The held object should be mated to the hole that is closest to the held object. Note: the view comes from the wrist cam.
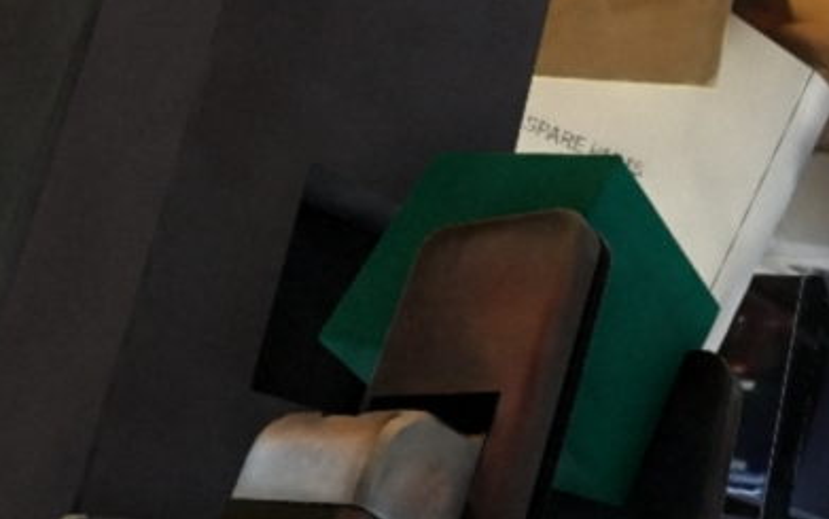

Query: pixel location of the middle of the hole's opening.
[367, 307]

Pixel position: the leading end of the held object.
[443, 310]

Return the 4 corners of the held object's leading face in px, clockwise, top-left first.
[436, 149], [547, 287], [449, 463], [314, 337]

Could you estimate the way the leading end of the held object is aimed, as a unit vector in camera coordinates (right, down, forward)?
[-0.74, -0.10, 0.66]

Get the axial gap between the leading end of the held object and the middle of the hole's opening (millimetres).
14.8 mm

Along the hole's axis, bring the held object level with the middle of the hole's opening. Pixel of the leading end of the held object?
[366, 306]

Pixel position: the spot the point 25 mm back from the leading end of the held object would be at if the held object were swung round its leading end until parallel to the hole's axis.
[597, 318]

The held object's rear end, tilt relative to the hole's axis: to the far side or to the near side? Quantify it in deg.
near side, 1°

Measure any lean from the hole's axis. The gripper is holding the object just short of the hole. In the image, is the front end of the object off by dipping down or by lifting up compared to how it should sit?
up

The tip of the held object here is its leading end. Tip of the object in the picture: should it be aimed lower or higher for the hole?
lower

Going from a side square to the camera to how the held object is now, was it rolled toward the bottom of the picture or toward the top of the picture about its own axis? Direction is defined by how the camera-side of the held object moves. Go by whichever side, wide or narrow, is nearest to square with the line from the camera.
up

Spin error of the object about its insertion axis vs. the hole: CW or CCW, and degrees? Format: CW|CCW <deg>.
CW 19
